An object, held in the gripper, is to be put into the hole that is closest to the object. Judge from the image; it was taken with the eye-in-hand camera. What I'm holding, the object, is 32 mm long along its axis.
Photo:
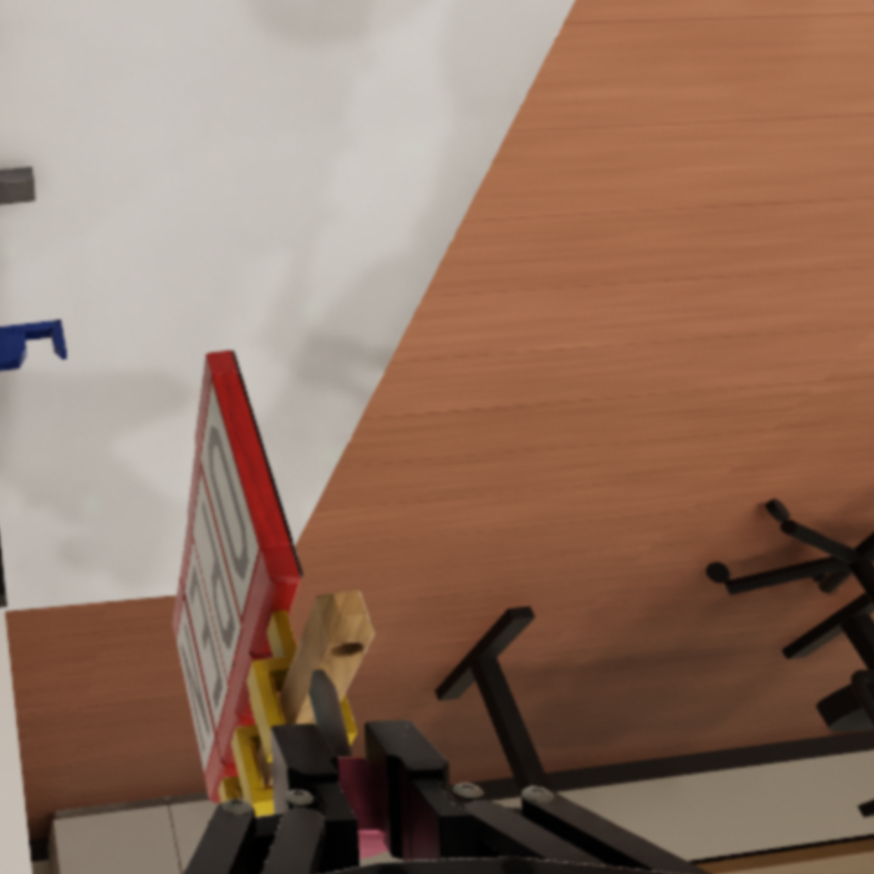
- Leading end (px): [317, 670]
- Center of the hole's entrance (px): [346, 649]
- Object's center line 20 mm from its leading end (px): [341, 775]
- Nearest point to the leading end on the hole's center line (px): [349, 660]
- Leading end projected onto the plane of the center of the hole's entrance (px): [314, 659]
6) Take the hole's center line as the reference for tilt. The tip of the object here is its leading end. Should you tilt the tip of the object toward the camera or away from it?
toward
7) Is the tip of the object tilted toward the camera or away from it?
away
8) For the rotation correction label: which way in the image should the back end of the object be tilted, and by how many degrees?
Right, 4°
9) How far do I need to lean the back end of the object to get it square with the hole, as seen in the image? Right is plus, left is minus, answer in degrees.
4°
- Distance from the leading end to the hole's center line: 0.007 m
